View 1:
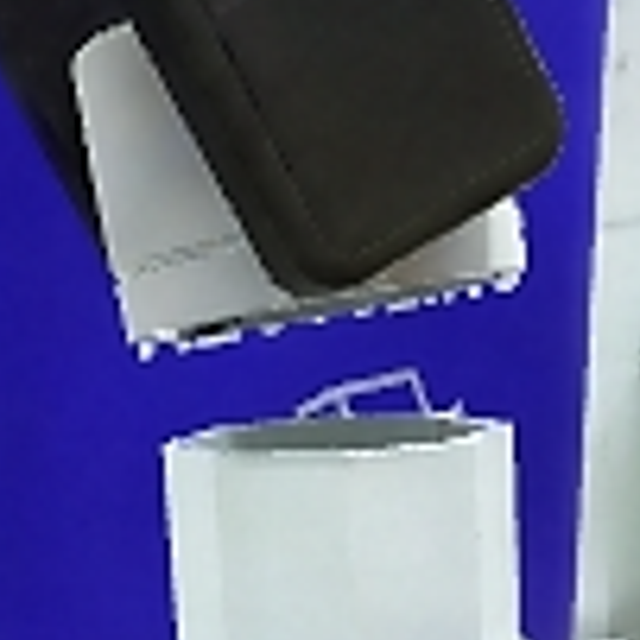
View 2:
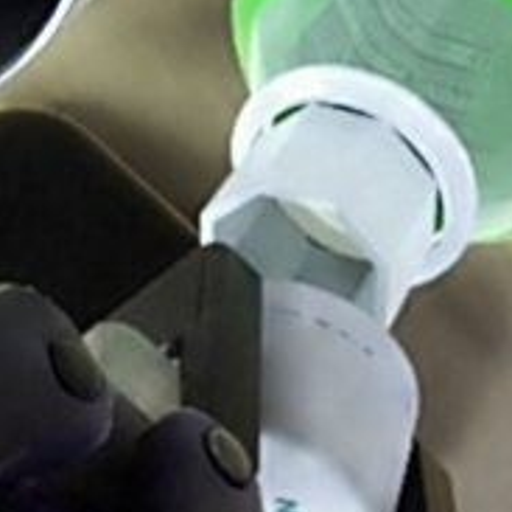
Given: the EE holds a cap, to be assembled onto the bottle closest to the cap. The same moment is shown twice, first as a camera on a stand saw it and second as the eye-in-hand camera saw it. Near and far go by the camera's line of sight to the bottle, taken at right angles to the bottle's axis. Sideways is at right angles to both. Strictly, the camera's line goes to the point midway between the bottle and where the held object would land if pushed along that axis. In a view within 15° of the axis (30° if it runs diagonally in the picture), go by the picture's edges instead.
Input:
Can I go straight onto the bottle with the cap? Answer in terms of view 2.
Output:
Not yet. Tilt the cap's back end 9.1 deg left, pivoting on its leading end. Shift the cap 6 mm left and 6 mm to the near side. Then guide it straight on.

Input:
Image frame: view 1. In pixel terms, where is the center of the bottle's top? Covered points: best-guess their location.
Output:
[339, 434]

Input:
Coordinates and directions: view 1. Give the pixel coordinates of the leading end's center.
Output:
[327, 310]

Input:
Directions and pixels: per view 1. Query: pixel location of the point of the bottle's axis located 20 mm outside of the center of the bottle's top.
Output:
[323, 140]

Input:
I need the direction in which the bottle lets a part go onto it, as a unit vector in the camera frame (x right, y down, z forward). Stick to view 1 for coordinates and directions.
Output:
[0.05, 0.96, 0.28]

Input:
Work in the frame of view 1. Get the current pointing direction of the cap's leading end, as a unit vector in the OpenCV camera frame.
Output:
[0.18, 0.97, 0.19]

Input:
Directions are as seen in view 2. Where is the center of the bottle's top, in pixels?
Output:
[292, 273]

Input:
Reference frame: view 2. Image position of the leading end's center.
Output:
[288, 379]

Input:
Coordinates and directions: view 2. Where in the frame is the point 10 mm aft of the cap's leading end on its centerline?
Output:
[265, 448]

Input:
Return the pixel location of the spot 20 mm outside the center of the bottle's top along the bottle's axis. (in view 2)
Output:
[217, 391]

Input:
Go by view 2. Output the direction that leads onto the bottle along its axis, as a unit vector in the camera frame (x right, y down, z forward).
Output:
[0.34, -0.41, 0.85]

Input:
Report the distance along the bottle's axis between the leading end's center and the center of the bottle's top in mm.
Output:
8 mm

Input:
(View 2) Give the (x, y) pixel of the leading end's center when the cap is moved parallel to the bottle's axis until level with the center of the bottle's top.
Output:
[316, 332]

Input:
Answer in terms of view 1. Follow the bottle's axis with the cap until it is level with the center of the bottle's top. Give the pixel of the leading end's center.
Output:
[333, 421]

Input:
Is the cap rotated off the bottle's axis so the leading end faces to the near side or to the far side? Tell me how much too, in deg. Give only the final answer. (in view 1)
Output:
5.4 deg to the near side

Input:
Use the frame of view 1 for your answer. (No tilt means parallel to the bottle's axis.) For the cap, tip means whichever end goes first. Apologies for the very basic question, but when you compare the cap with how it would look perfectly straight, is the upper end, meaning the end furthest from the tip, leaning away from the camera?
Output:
Yes

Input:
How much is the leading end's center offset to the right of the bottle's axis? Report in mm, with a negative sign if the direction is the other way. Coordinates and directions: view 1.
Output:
0

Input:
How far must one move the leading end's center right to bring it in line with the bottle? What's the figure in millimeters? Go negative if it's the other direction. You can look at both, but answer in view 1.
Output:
0
